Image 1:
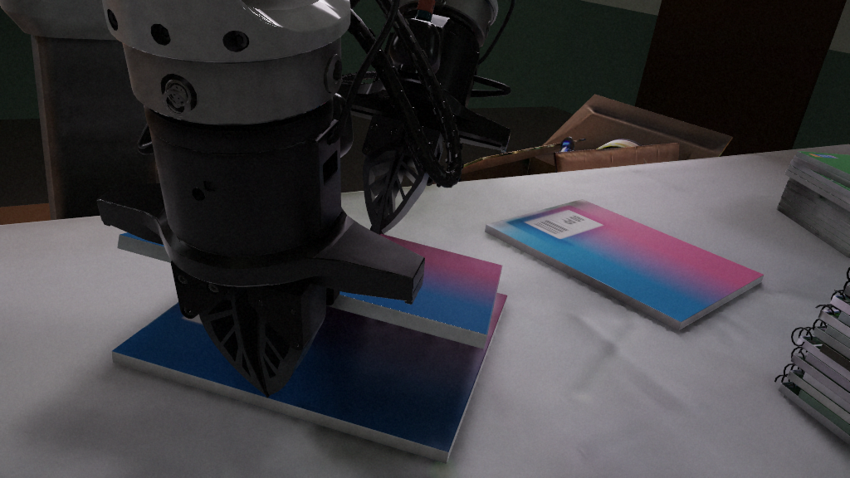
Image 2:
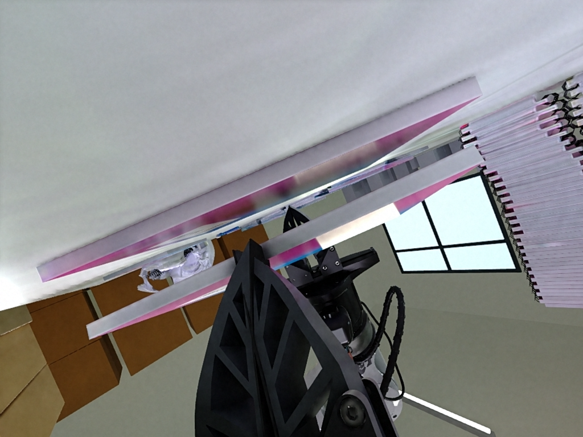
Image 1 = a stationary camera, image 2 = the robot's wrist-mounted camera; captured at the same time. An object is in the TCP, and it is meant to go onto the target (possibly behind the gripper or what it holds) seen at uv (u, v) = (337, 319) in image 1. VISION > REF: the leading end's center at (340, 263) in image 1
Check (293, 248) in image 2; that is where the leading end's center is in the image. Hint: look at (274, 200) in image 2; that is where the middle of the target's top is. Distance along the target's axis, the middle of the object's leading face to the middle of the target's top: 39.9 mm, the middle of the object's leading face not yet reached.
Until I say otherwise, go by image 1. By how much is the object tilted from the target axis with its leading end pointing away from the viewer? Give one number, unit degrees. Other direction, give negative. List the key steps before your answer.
If it were straight, the object would be seen about 63° from end-on
It's seen about 75° from end-on
Its rear end leans 75 - 63 = 12° away from the viewer, so its leading end points toward the viewer
Answer: -12

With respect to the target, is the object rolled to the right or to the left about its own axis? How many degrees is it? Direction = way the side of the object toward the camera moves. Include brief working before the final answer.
Across its leading end, its midline runs from (196, 225) to (493, 304)
Matched to the target, that would run from (202, 223) to (492, 307)
So it's rolled about 5° to the right
Answer: Right, 5 deg

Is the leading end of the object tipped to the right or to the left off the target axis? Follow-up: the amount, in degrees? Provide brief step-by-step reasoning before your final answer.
Leading end at (340, 263)
10 mm back along its center line: (344, 248)
If it were straight, that would be at (342, 249)
The difference has a component of 1.9 px to the right
At about 1.63 px/mm, that's 1.9 / 1.63 = 1.2 mm
Its rear end leans asin(1.2 / 10) = 7° that way, so its leading end points to the left
Answer: Left, 7 deg
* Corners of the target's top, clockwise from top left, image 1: (110, 351), (267, 236), (508, 295), (448, 452)
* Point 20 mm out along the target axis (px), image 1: (339, 292)
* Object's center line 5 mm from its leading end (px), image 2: (295, 254)
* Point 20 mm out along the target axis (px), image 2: (284, 224)
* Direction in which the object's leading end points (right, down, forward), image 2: [-0.39, -0.90, 0.20]
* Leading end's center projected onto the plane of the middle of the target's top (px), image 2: (273, 200)
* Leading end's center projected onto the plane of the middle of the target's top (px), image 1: (336, 318)
